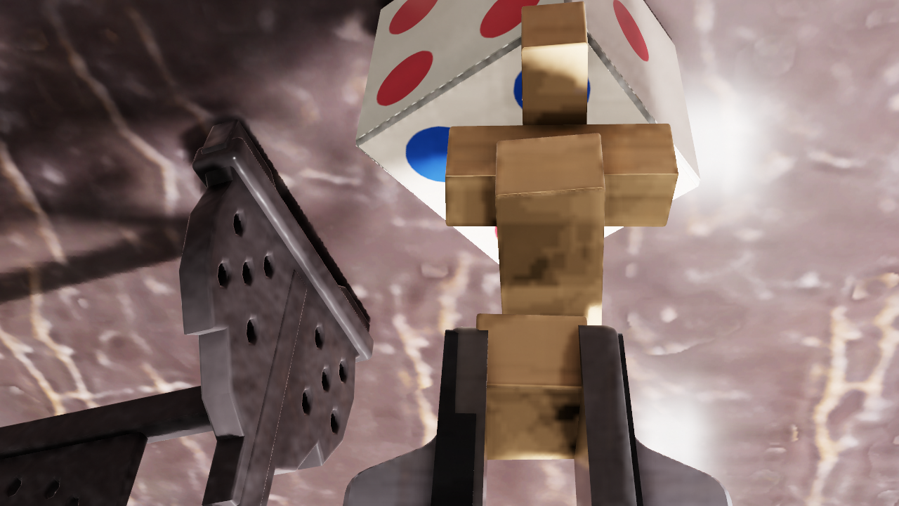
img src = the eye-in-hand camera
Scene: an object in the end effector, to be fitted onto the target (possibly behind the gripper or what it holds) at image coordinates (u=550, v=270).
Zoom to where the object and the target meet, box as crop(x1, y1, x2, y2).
crop(360, 80, 730, 450)
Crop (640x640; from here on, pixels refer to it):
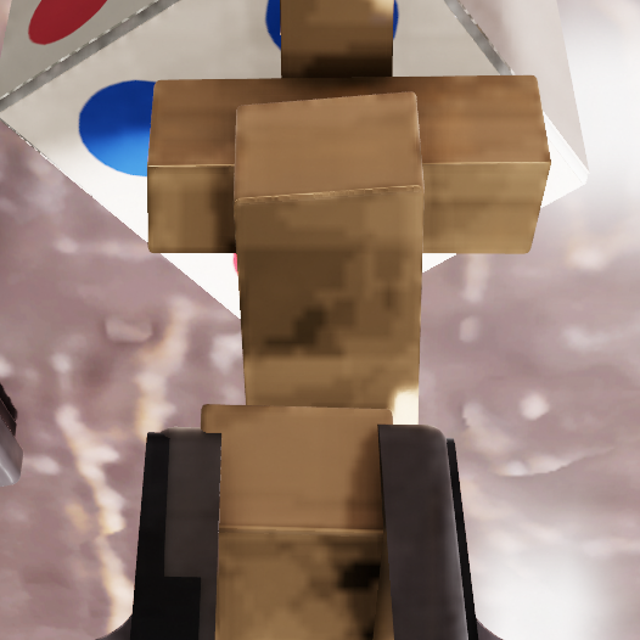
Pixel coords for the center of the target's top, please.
(329, 329)
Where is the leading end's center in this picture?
(299, 469)
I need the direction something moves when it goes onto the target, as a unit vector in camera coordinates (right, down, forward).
[0.05, -0.70, 0.71]
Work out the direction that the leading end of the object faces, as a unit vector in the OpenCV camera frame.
[0.04, -0.71, 0.71]
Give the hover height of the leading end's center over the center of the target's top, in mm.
13.6
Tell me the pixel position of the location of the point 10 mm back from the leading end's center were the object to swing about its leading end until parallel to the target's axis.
(299, 552)
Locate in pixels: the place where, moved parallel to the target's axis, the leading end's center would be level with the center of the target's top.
(298, 366)
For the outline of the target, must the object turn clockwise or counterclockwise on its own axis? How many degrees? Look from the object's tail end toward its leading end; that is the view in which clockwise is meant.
0.0°
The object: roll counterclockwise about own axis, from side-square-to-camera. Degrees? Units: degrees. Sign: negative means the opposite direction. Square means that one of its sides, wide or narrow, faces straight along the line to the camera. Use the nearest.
1.0
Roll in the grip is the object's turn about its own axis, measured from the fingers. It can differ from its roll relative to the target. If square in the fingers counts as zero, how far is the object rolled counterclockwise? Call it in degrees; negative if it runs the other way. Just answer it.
3.2
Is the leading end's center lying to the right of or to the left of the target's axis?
left
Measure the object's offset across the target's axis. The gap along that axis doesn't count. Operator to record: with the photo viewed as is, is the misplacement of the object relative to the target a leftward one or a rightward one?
Leftward
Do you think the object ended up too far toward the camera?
No
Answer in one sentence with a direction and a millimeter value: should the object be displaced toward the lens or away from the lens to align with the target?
It should be displaced 5.3 mm toward the lens.
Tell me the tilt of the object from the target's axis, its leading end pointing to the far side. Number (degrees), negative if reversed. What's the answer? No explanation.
-0.3
